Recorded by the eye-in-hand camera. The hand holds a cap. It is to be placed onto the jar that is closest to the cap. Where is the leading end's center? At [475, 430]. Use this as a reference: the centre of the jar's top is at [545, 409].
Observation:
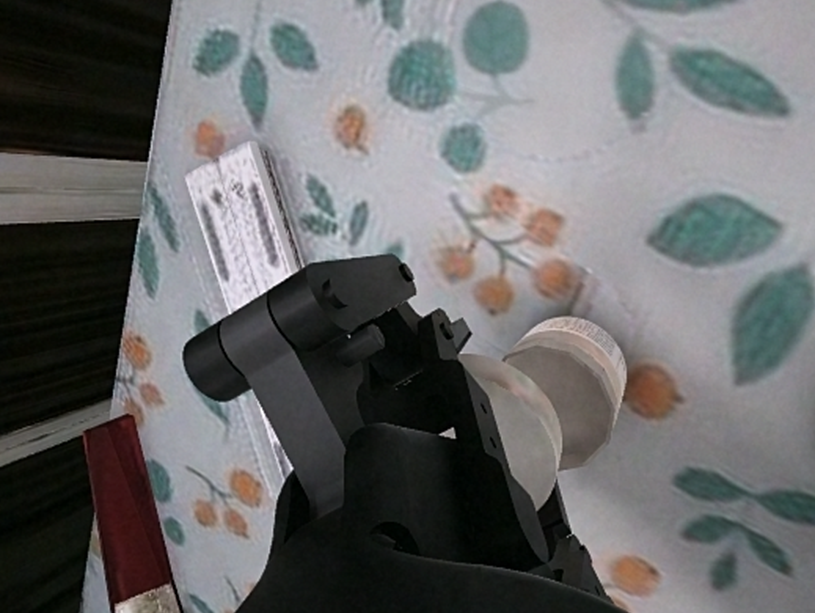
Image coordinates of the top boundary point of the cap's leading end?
[472, 353]
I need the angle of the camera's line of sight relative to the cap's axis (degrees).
37
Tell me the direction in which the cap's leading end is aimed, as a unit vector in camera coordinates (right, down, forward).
[0.30, -0.32, 0.90]
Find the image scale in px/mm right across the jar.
2.7
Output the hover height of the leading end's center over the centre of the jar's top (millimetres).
31.5
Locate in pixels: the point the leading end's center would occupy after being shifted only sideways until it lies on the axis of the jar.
[522, 448]
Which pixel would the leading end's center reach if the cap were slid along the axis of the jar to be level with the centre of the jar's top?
[504, 395]
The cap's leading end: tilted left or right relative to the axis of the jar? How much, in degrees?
6° left
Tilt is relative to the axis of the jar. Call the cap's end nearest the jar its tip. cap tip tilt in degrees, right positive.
-6
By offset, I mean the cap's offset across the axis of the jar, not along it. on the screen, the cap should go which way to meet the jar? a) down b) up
a
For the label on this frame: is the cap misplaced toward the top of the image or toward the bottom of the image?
Top
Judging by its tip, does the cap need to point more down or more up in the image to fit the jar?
down
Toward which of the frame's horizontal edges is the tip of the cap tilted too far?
Toward the top edge
